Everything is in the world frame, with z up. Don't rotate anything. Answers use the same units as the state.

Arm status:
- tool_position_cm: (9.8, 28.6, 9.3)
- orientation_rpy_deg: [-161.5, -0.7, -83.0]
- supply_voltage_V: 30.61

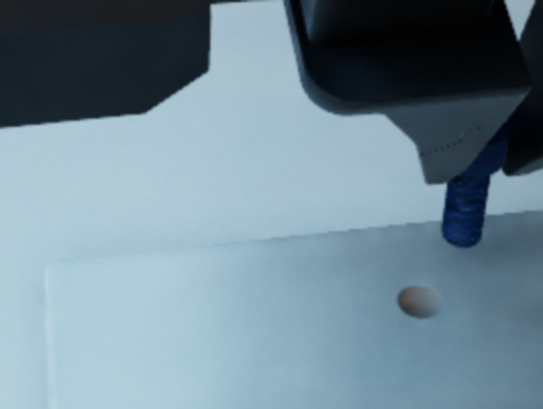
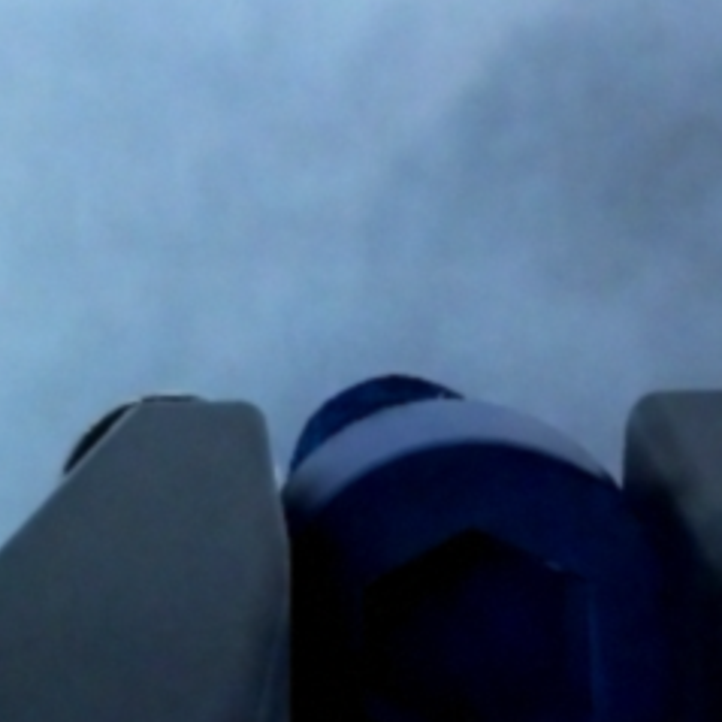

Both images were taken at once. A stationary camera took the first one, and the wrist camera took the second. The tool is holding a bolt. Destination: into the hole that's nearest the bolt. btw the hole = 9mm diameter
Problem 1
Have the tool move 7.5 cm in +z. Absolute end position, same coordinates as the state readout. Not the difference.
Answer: (9.8, 28.6, 16.8)
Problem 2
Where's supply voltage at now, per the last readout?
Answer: 30.61 V
